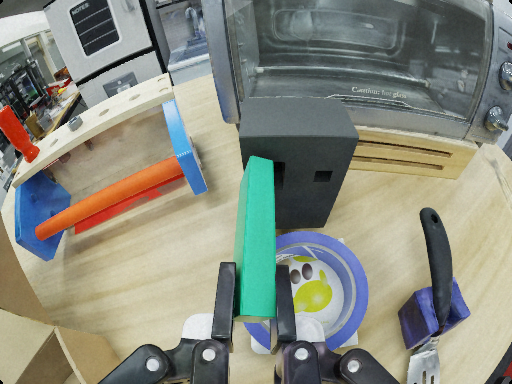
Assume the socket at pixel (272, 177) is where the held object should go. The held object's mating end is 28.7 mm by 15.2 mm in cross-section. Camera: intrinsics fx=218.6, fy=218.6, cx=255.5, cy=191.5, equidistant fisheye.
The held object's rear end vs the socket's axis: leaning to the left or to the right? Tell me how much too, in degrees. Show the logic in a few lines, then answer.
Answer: Leading end at (255, 173)
50 mm back along its center line: (252, 242)
If it were straight, that would be at (254, 244)
The difference has a component of 1.2 px to the left
At about 1.91 px/mm, that's 1.2 / 1.91 = 0.6 mm
Its rear end leans asin(0.6 / 50) = 1° that way, so its leading end points to the right
=> 1° left
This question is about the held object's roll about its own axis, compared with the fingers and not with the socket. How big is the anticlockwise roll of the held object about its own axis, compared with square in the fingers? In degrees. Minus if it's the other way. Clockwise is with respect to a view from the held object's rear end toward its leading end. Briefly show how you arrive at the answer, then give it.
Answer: Across its leading end, its midline runs from (244, 170) to (266, 175)
Square in the fingers, that would run from (244, 172) to (267, 174)
So it's rolled about 13° clockwise
=> -13
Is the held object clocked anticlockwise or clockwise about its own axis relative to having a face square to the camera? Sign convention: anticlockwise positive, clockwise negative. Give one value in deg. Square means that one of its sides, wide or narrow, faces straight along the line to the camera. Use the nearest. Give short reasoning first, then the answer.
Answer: Across its leading end, its midline runs from (244, 170) to (266, 175)
Square to the camera, that would run from (244, 172) to (267, 173)
So it's rolled about 15° clockwise
=> -15
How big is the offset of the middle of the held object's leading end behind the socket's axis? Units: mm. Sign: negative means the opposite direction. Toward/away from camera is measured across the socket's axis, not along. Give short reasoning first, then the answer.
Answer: Leading end at (255, 173), socket at (272, 177)
Gap along the axis ≈ 6.6 mm
Pushed straight in, it lands at (255, 166)
Its miss has a component of 11.3 px toward the viewer
Scale that way ≈ 0.96 px/mm
Offset = 11.3 / 0.96 = 11.8 mm
=> -11.8
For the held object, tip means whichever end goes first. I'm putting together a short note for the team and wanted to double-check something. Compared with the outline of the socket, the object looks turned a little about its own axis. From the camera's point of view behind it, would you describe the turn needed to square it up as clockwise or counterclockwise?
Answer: Counterclockwise
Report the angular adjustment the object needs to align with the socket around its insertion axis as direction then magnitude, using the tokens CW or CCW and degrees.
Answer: CCW 19
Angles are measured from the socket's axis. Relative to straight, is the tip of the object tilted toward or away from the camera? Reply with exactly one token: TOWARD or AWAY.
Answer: AWAY
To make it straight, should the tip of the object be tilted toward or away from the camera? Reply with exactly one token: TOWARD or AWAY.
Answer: TOWARD
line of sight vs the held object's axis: 45°
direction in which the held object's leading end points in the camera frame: [0.03, -0.77, 0.64]
